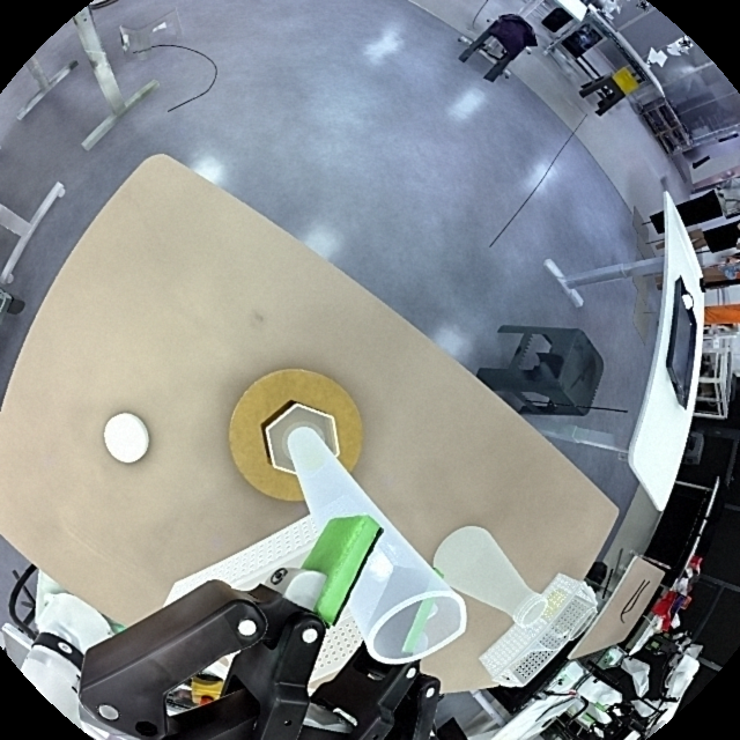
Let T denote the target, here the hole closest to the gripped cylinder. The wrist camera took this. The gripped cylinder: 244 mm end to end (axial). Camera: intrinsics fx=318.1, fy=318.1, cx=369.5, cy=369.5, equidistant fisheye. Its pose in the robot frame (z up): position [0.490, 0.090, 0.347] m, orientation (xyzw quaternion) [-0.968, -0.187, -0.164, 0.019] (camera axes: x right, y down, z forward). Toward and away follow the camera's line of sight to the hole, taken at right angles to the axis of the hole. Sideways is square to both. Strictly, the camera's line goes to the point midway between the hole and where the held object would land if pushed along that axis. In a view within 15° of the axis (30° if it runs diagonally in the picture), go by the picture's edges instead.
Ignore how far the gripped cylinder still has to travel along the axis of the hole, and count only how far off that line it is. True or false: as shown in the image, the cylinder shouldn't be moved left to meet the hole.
False
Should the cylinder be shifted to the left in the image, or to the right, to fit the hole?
It should be shifted to the left.
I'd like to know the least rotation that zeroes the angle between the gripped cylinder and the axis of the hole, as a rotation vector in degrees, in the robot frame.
[0, 0, 0]
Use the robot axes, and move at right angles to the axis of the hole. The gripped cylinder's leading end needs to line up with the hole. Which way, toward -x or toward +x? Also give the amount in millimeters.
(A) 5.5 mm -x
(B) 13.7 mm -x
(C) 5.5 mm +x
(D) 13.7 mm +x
A
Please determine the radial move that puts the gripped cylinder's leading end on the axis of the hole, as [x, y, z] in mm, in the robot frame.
[-5.5, -0.1, 0.0]
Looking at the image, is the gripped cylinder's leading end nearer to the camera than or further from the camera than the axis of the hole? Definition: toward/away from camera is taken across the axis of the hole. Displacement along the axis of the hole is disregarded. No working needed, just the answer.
Further
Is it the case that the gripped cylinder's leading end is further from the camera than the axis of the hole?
Yes
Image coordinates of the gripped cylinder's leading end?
[303, 441]
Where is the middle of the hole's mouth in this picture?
[297, 438]
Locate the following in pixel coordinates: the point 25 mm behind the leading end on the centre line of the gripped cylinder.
[306, 448]
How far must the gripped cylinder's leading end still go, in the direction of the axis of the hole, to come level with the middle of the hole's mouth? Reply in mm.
Unclear from nearly end-on: about 0 to 15 mm. A look from the side would settle it.
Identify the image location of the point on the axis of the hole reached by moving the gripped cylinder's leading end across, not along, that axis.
[297, 439]
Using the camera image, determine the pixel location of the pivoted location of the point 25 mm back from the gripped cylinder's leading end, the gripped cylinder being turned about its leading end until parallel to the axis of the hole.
[306, 448]
